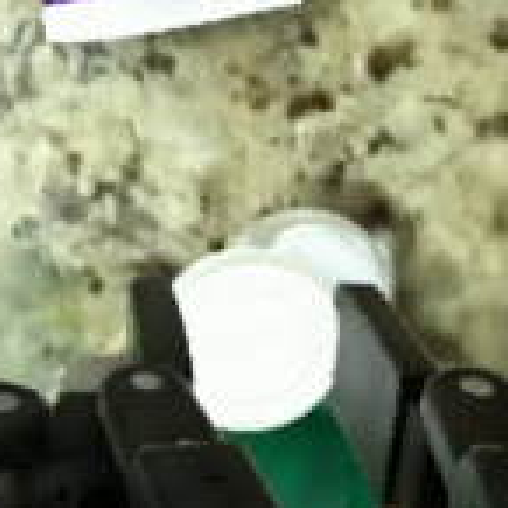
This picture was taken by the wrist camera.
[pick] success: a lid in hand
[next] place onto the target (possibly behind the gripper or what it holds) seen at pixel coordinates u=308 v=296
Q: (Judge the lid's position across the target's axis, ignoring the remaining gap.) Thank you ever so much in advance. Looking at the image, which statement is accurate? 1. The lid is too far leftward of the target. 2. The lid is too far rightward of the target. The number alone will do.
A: 1
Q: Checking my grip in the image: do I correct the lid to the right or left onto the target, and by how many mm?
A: Right, 12.0 mm
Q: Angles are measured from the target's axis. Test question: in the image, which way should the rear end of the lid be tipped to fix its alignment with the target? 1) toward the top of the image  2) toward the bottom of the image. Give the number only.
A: 1
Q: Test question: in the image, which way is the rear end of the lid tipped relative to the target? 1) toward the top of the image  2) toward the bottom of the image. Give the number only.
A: 2
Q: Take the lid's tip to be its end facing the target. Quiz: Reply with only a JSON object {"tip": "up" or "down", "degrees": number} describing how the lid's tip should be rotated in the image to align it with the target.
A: {"tip": "down", "degrees": 11}
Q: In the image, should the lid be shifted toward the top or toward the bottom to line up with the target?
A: Toward the top
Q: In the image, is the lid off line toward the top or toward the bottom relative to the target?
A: Toward the bottom
